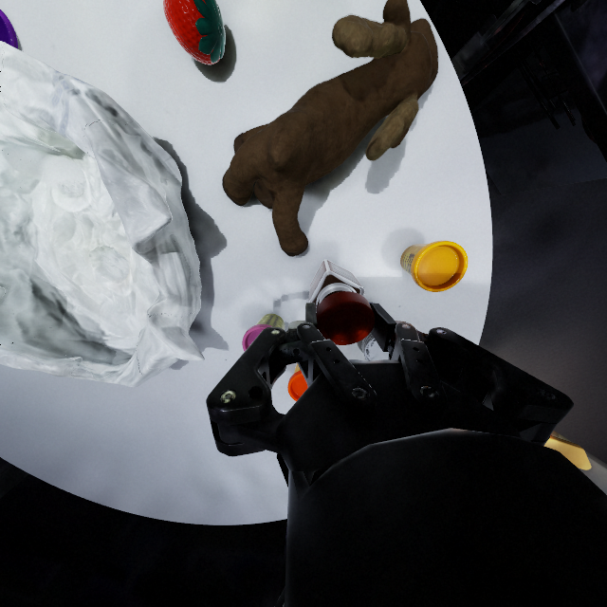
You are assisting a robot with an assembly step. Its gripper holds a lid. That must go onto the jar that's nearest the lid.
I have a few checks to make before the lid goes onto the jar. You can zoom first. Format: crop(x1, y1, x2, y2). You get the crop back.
crop(300, 270, 400, 370)
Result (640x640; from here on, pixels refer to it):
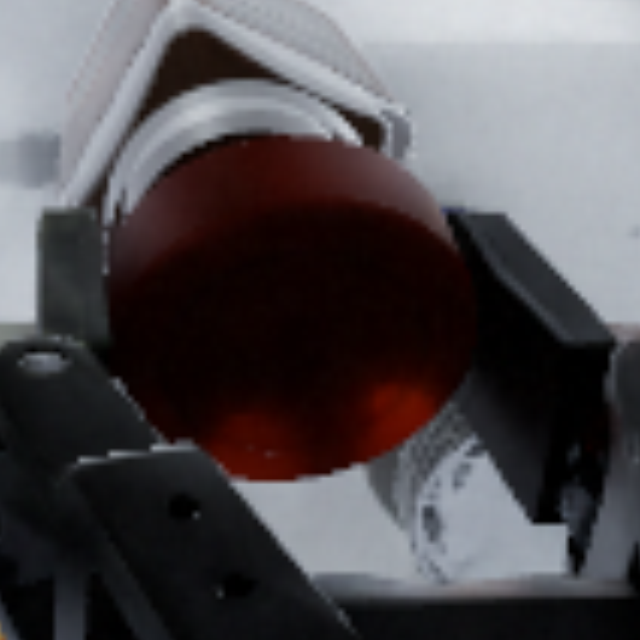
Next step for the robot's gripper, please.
Swing the lid's rear end 16 degrees toward the camera, pivoting on its leading end. Move the lid 1.6 mm left and 1.5 mm toward the camera. Then slide it straight on.
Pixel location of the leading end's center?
(273, 282)
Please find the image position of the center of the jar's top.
(251, 252)
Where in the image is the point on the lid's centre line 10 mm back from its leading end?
(287, 335)
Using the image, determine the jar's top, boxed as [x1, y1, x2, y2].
[107, 111, 399, 384]
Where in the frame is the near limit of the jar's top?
(212, 116)
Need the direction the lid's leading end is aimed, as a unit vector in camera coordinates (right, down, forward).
[-0.02, -0.59, 0.81]
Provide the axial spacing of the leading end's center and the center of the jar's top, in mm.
7.7 mm
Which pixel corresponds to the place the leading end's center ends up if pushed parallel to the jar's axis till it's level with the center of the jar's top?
(266, 259)
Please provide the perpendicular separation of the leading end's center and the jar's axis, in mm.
2.2 mm
